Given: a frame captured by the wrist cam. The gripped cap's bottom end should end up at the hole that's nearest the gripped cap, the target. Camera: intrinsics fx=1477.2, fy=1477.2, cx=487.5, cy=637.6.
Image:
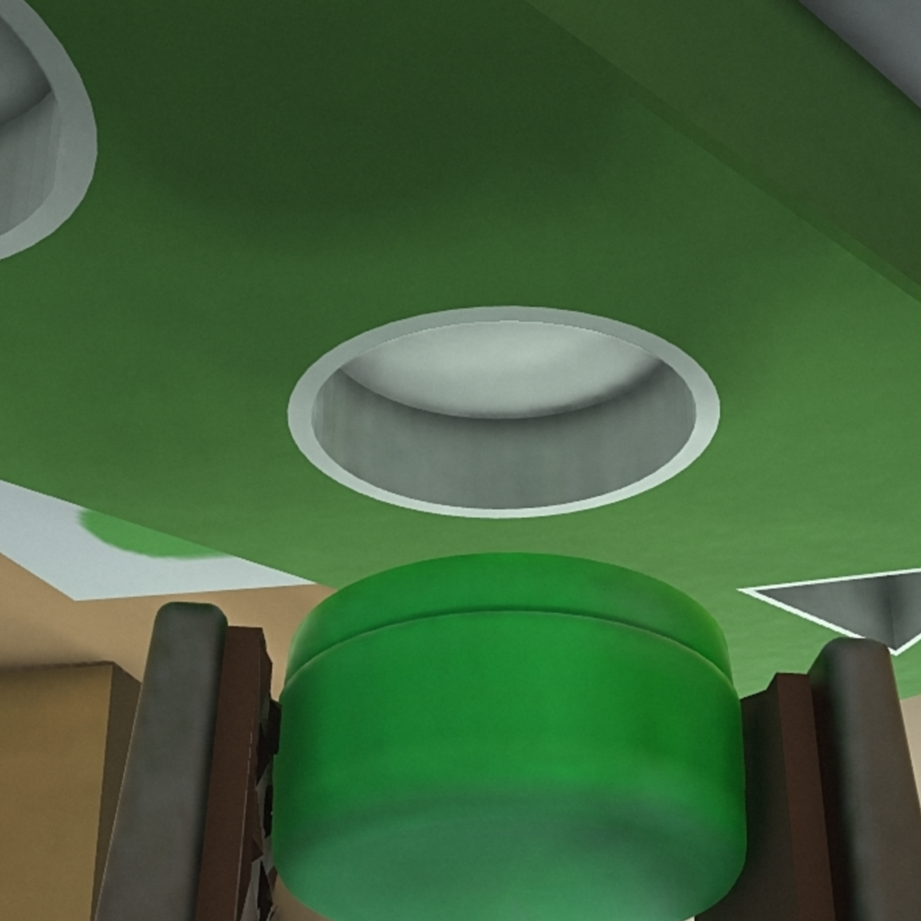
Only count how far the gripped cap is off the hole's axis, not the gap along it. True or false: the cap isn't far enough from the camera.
True
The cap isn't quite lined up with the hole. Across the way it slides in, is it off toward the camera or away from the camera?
toward
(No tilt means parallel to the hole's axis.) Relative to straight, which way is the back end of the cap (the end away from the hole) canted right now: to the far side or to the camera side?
Camera side
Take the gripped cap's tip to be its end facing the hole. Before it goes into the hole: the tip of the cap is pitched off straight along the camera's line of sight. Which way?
Away from the lens
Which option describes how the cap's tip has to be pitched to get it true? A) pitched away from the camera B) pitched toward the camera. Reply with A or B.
B
